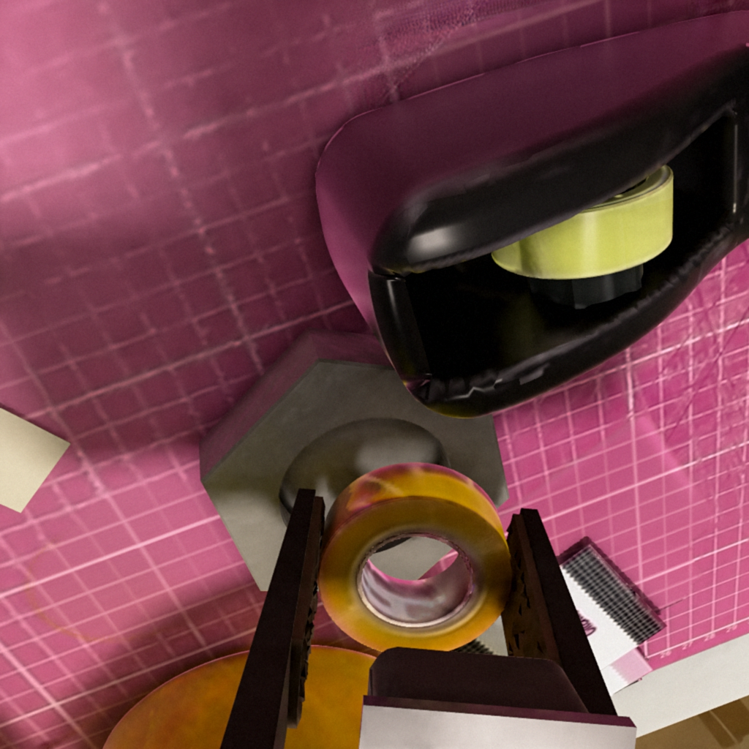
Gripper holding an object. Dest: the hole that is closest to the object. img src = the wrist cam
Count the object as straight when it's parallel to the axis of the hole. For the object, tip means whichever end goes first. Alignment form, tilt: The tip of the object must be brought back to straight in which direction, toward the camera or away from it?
The tip must be brought back 12° toward the camera.
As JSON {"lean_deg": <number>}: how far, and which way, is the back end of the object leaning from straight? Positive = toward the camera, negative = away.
{"lean_deg": 12}
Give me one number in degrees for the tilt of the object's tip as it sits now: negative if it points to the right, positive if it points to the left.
-11°
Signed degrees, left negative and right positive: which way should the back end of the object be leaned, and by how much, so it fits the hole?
+11°
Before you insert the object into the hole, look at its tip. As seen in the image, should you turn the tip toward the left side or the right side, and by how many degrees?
The left side, 11 degrees
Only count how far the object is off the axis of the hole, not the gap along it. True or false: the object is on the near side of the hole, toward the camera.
False
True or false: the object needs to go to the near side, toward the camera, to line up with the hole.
True
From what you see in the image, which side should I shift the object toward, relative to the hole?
The left
